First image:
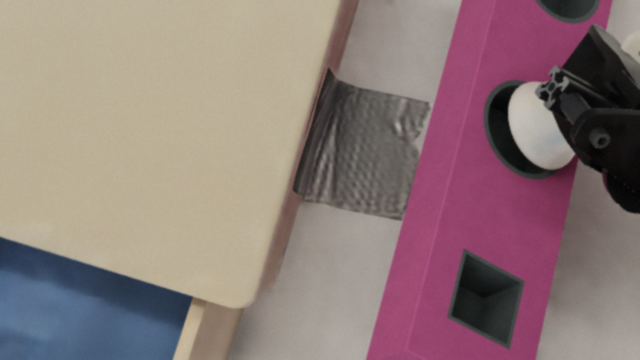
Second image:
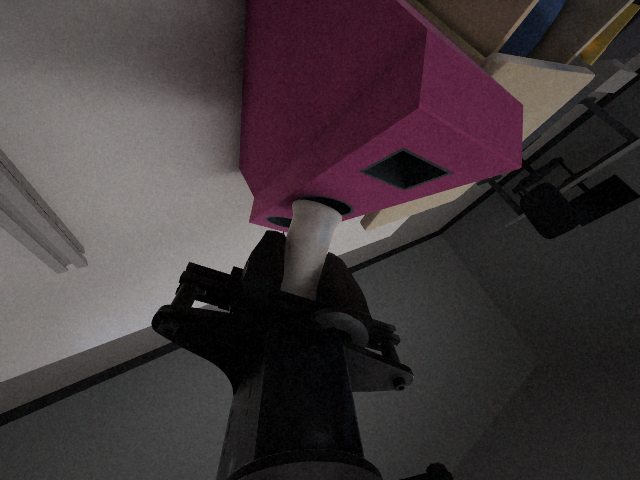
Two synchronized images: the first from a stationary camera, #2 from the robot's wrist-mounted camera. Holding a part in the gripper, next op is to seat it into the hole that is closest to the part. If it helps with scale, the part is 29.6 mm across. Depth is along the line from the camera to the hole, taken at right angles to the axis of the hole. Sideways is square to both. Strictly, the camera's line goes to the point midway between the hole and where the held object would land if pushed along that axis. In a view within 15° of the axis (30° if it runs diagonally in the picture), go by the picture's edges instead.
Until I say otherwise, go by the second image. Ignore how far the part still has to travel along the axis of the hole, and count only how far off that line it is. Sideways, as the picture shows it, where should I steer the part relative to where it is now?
Further right
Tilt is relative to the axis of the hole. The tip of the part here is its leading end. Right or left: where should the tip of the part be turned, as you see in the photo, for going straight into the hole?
left
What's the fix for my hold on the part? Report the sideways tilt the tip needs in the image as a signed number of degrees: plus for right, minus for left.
-7°
